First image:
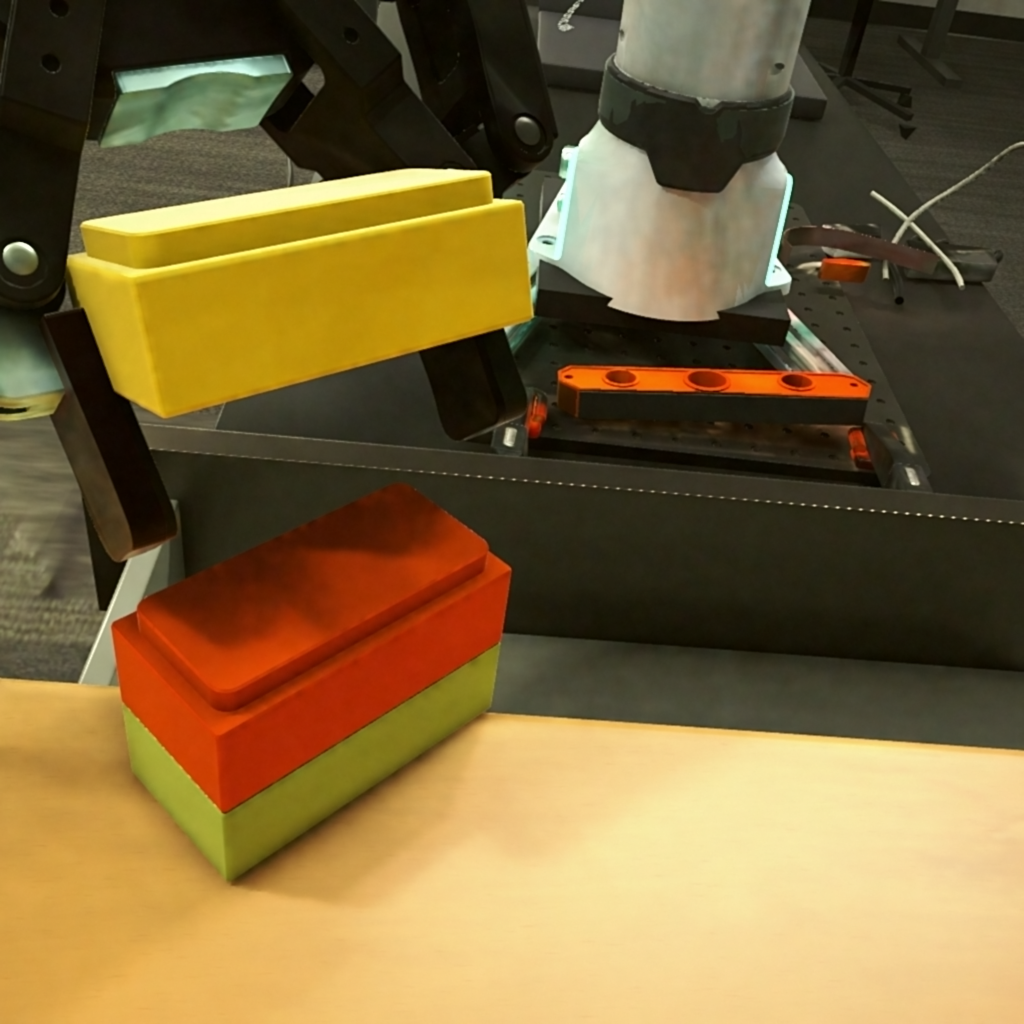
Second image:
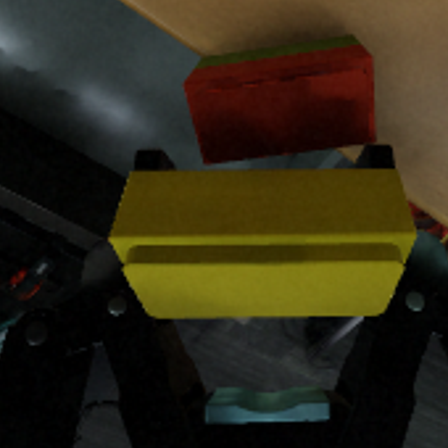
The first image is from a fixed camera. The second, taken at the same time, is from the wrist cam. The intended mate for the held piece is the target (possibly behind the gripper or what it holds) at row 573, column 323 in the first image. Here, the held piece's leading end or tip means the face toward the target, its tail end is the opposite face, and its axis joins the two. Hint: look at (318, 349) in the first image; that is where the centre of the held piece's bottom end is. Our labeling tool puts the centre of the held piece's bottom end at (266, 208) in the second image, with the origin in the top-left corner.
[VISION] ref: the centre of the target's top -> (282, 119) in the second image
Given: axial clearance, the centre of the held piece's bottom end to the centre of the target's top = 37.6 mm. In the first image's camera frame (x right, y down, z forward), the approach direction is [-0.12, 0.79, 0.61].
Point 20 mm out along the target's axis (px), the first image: (324, 480)
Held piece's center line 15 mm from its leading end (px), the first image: (303, 255)
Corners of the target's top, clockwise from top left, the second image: (187, 93), (368, 67), (372, 144), (206, 165)
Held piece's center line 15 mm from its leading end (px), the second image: (265, 258)
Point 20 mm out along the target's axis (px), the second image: (283, 144)
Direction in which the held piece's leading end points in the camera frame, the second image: [-0.01, -0.73, 0.69]
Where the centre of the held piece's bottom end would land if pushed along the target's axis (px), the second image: (269, 148)
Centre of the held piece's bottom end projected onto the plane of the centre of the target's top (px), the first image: (317, 530)
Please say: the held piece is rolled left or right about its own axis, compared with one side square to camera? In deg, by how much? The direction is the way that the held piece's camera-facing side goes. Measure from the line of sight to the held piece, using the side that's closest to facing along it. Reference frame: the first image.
Right, 25.6°
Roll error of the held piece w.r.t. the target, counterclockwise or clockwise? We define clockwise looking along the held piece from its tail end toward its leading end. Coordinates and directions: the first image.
Clockwise
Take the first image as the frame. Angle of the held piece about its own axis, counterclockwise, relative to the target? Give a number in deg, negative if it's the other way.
-8.1
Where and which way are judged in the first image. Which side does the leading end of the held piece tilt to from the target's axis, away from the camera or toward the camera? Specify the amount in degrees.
Toward, 16.6°
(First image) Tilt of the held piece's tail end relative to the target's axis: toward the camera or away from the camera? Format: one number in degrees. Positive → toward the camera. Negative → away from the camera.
-16.6
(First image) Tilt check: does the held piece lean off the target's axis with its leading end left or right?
Right
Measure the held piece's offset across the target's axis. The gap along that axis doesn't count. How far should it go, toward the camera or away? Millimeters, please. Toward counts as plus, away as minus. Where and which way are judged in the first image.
+11.6 mm
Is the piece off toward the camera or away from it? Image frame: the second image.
away
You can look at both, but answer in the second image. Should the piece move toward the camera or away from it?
toward
